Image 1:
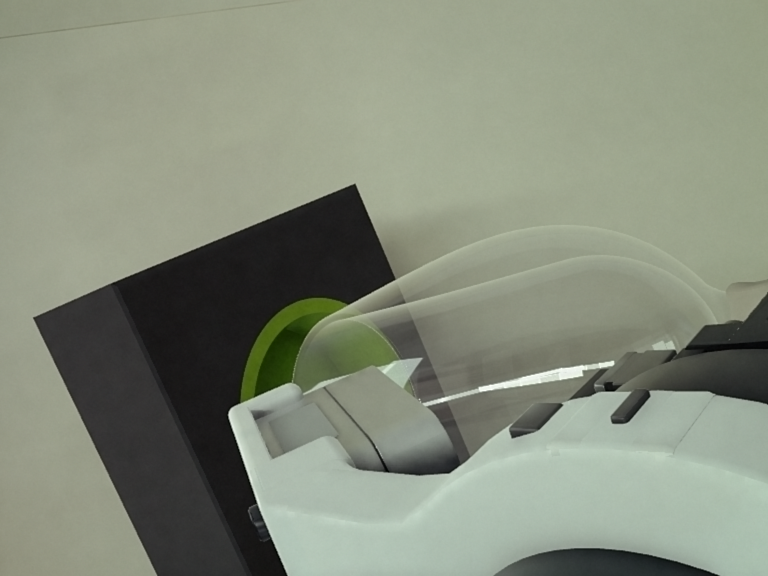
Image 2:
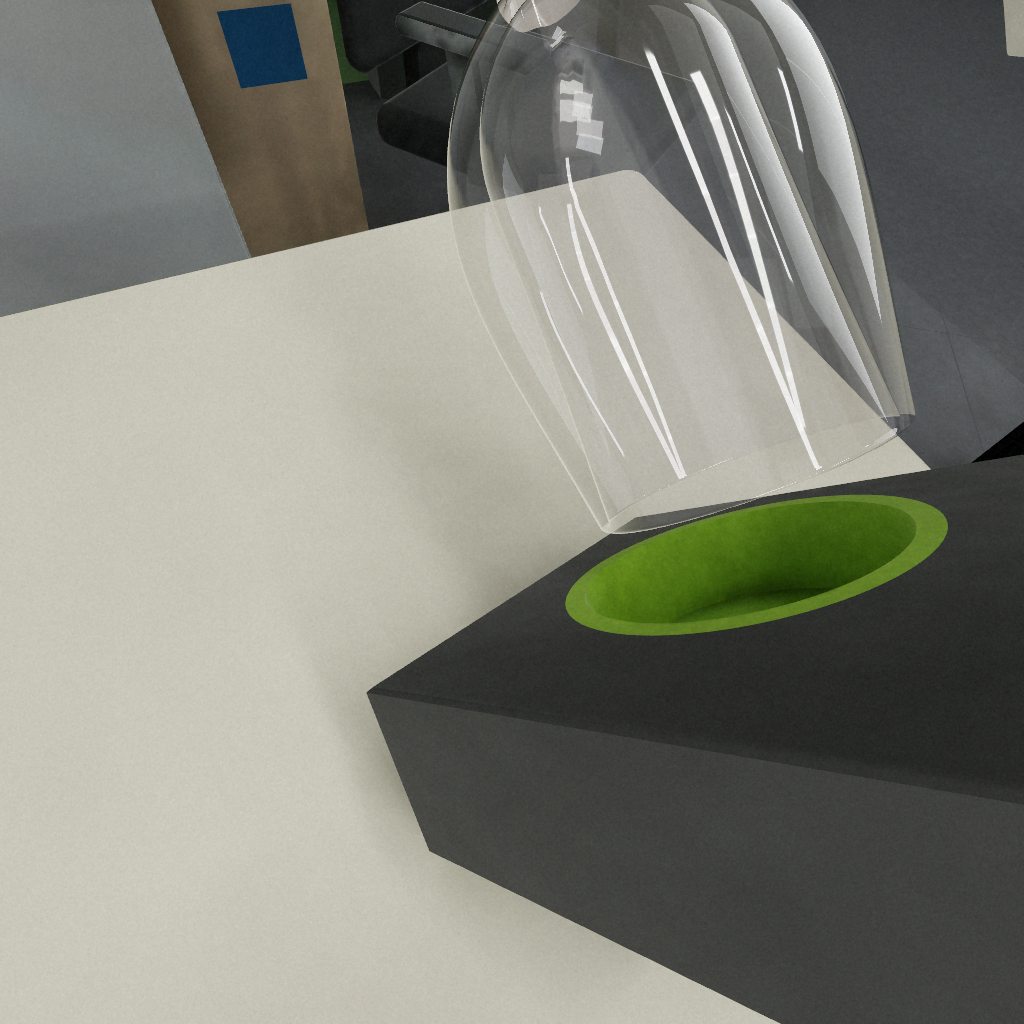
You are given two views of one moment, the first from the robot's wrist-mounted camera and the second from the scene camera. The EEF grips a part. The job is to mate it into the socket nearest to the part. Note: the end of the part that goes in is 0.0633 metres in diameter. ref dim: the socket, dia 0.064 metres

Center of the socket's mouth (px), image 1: (339, 421)
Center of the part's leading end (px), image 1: (363, 417)
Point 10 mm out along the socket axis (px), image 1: (365, 416)
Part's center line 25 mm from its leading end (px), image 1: (441, 398)
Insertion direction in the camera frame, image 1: [-0.75, 0.24, 0.61]
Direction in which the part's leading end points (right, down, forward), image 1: [-0.80, 0.27, 0.54]
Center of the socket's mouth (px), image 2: (731, 553)
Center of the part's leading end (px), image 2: (741, 475)
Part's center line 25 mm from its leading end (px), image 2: (692, 354)
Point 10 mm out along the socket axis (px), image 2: (718, 508)
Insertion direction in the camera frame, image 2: [0.33, 0.94, 0.12]
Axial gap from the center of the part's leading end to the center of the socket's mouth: 16.4 mm
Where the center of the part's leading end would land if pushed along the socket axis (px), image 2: (765, 554)
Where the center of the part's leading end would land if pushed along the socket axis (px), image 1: (320, 426)
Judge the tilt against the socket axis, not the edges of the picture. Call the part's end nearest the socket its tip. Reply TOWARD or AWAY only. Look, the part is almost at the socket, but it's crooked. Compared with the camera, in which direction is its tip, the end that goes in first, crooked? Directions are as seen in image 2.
TOWARD
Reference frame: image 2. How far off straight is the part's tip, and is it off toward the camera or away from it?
2.1°, toward the camera
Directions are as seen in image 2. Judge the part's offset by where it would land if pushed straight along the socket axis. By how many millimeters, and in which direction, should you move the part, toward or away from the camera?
5.5 mm away from the camera
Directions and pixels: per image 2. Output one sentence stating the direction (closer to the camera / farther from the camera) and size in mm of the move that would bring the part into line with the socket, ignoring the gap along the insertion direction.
Move it 5.5 mm farther from the camera.
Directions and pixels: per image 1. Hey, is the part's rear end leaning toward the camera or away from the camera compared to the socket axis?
Away
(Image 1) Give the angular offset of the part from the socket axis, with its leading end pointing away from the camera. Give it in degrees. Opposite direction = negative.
-5.2
